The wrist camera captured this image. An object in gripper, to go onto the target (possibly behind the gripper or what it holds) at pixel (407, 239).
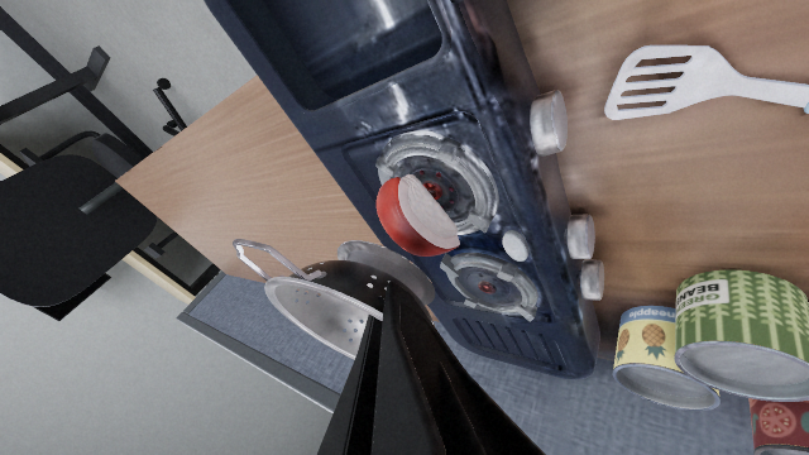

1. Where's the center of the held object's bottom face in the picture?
(385, 274)
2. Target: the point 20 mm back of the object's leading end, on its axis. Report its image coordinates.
(369, 305)
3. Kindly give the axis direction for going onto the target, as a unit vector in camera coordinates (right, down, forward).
[0.46, -0.71, 0.53]
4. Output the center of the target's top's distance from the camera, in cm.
19.7 cm
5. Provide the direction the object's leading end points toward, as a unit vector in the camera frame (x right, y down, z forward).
[0.39, -0.74, 0.55]
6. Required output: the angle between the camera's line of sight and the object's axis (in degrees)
65.4
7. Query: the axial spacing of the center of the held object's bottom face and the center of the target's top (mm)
25.4
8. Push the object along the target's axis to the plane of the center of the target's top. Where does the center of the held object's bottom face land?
(406, 241)
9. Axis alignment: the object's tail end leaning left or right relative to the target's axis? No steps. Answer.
Right
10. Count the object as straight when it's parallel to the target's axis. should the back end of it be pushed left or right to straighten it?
left
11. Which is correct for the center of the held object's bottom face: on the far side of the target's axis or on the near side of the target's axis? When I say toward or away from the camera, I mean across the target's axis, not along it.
Far side
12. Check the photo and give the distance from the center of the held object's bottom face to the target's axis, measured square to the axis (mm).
2.5
